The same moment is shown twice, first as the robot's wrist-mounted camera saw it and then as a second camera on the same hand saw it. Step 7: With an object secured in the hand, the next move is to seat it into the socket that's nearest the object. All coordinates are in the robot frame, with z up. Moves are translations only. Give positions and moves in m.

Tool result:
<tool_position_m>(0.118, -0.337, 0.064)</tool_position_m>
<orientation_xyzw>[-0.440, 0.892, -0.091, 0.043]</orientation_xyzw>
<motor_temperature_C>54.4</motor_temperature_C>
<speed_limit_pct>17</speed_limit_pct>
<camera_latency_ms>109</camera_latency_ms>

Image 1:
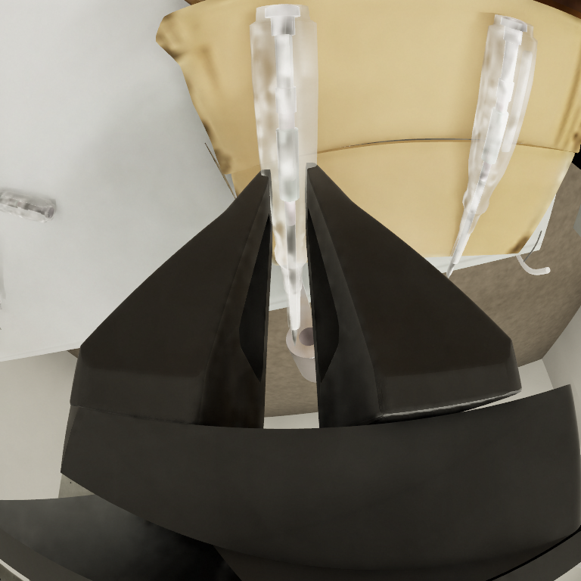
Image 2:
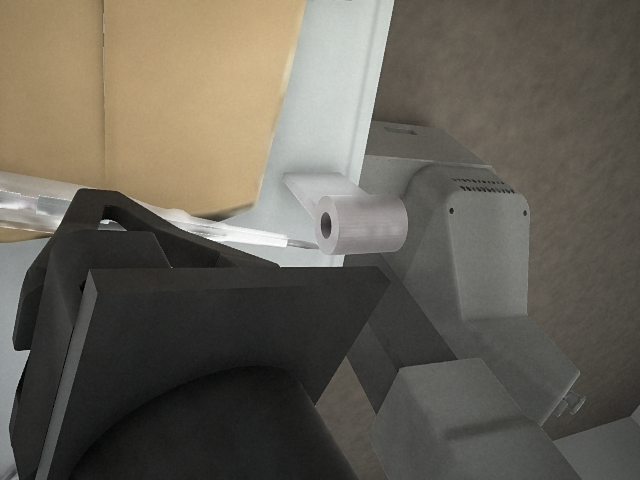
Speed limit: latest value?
17%

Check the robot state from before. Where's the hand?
(0.118, -0.337, 0.064)
